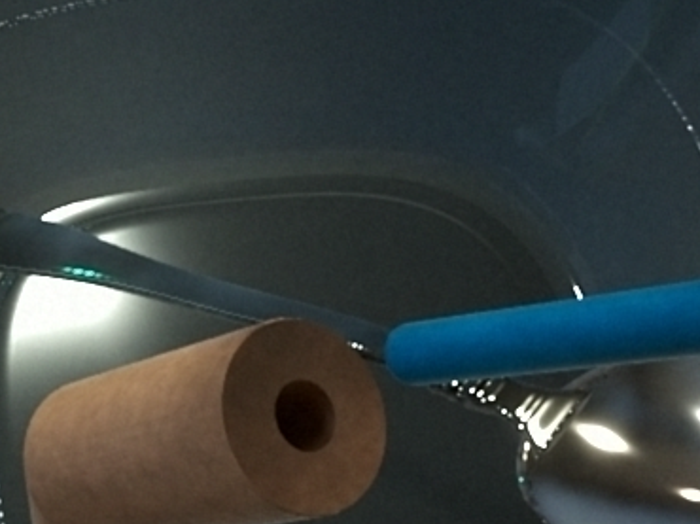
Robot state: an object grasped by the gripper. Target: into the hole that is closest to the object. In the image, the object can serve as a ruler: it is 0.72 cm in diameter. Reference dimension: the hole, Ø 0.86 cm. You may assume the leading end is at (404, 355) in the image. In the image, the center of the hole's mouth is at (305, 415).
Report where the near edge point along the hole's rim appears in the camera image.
(276, 423)

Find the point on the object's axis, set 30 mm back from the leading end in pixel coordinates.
(622, 328)

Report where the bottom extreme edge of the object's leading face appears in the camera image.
(411, 386)

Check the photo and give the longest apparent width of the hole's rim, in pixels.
75 px

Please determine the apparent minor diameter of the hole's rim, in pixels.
59 px

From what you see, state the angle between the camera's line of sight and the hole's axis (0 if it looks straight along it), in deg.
39°

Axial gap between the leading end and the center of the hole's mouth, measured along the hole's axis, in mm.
8 mm

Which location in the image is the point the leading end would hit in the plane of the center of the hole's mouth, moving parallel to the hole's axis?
(357, 367)

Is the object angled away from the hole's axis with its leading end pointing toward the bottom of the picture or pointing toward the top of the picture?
up

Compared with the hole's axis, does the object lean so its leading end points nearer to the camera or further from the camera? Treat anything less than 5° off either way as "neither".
neither

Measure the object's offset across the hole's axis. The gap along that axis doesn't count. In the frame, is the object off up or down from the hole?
up

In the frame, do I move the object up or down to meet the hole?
down

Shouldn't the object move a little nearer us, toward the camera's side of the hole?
Yes

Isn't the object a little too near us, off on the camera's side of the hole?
No
